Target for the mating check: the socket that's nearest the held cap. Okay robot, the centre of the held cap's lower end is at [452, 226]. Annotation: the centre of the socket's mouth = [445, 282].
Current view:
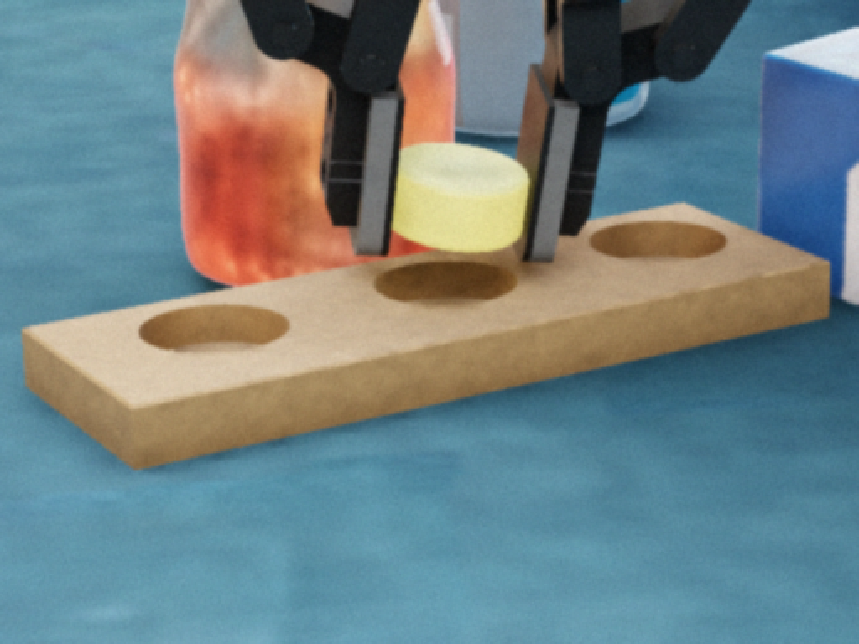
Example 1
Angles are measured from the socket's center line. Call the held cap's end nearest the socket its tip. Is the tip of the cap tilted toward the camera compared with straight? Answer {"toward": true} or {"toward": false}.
{"toward": false}
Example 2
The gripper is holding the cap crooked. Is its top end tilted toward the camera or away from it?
toward
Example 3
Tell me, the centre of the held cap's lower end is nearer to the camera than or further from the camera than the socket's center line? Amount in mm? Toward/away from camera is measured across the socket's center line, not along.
Further, 4 mm
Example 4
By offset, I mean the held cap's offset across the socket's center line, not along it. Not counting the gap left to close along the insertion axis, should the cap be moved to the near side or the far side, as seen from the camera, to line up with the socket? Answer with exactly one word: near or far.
near
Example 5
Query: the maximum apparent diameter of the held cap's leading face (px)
140 px
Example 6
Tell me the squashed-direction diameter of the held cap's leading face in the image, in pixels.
51 px
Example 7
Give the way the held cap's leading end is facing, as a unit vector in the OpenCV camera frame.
[-0.13, 0.91, 0.40]
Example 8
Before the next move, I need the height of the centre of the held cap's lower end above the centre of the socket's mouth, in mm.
11 mm
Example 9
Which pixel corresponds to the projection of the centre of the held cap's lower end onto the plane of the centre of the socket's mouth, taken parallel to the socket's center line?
[453, 277]
